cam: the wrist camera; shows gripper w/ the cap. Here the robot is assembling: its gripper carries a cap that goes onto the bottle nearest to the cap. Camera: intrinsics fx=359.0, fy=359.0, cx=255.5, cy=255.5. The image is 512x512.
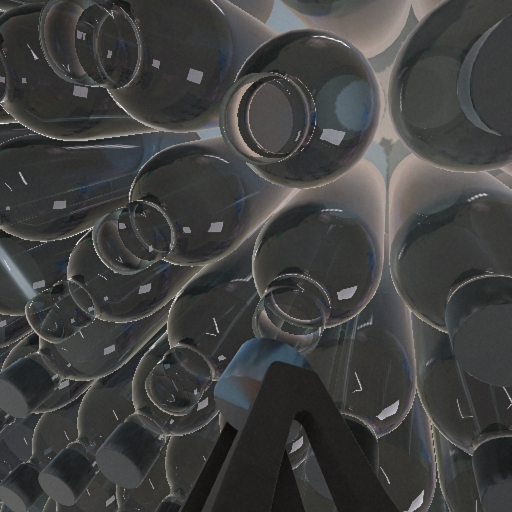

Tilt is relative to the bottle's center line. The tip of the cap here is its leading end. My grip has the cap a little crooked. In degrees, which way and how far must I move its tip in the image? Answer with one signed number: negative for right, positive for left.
3°
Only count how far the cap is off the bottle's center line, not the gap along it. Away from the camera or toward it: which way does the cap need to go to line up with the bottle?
toward
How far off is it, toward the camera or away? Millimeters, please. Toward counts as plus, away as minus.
-8.4 mm
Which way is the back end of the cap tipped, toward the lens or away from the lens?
Away from the lens
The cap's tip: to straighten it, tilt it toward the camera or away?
Away, by 8°.
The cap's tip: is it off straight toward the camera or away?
Toward, by 8°.
